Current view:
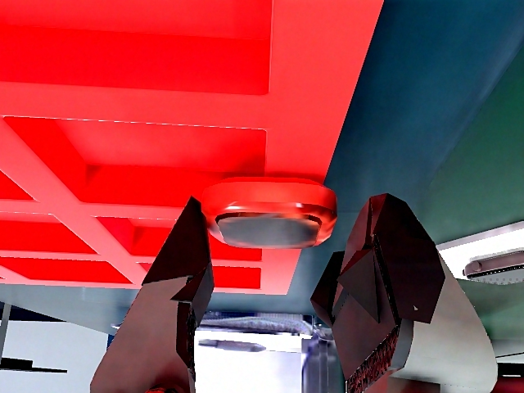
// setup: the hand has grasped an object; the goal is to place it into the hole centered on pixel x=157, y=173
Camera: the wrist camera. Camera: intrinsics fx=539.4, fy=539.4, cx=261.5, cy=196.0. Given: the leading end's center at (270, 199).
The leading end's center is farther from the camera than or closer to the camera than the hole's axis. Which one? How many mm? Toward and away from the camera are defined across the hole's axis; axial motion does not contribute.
9.9 mm farther

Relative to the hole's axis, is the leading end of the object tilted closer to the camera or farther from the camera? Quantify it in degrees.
1 degree closer

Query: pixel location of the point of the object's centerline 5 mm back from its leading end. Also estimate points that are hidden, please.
(269, 217)

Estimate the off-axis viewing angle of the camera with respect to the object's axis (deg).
72

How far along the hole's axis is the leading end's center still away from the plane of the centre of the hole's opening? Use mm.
1.1 mm

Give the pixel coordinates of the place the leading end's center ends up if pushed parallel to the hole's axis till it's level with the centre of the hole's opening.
(270, 195)

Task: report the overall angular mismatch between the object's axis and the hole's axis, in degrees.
1
